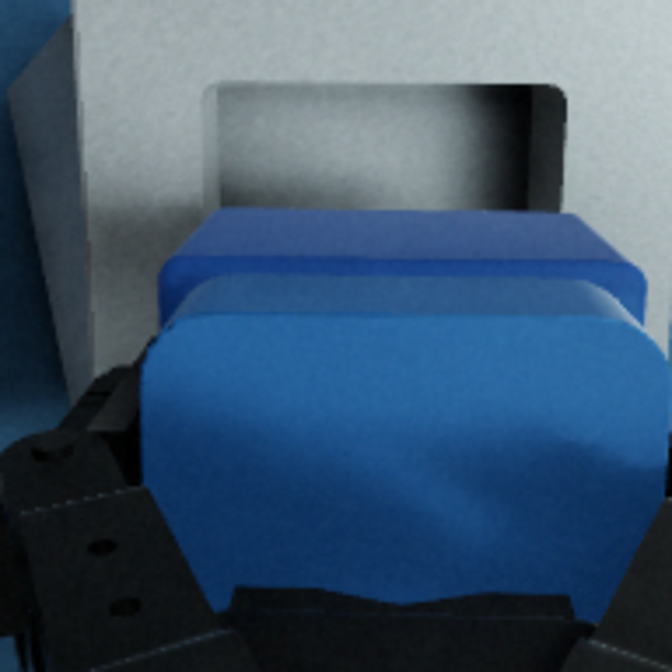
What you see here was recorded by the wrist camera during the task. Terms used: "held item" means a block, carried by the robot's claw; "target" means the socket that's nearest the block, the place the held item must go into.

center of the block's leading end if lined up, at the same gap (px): (391, 288)
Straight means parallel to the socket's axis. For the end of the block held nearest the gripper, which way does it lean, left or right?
left
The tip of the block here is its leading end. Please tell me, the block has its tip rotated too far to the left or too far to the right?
Too far to the right.
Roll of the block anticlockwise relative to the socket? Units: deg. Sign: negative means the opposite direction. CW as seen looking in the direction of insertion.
0
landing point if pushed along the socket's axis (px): (385, 354)
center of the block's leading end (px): (393, 390)
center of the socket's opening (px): (383, 261)
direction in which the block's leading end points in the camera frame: [0.01, -0.19, 0.98]
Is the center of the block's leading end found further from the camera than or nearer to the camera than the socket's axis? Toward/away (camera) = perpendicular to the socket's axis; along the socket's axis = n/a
further
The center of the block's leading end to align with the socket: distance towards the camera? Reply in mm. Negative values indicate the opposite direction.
18.4
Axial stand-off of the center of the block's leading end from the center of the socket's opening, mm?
Can't tell exactly from this far: roughly 16 to 34 mm. A closer look would help.
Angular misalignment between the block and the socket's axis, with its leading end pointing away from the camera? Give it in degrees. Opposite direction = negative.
2
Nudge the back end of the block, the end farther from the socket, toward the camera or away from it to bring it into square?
Away from it
